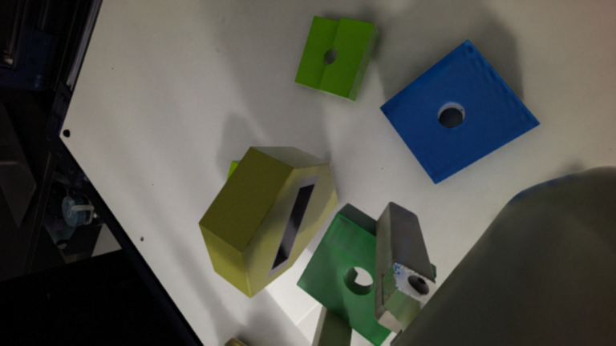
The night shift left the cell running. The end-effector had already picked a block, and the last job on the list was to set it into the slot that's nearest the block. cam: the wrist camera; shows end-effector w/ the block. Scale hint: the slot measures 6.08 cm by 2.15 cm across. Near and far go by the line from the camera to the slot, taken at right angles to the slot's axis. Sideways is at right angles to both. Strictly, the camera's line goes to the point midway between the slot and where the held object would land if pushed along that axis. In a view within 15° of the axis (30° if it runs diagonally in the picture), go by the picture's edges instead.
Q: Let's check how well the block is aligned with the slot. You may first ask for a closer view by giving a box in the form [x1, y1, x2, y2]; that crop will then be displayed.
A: [250, 140, 430, 320]
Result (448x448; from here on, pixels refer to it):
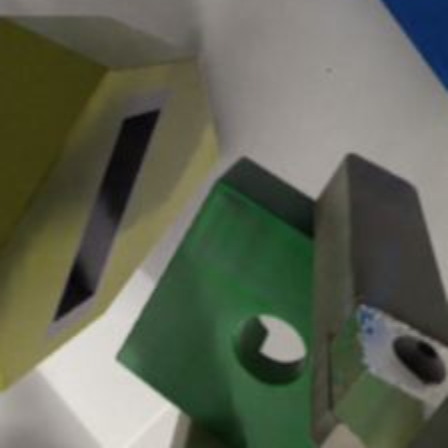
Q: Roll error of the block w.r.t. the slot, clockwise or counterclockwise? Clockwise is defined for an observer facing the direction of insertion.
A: counterclockwise
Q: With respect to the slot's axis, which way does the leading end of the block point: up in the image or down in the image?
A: up
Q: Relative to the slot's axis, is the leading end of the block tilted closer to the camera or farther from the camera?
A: closer
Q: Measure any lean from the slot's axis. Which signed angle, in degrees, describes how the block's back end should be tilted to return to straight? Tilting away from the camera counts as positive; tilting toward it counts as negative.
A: -7°
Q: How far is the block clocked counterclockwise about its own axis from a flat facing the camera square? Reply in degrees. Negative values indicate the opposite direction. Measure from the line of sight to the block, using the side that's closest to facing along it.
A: +32
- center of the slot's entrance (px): (107, 214)
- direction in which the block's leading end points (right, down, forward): [-0.81, -0.51, 0.28]
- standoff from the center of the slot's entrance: 22.4 mm
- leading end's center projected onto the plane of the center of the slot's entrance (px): (106, 216)
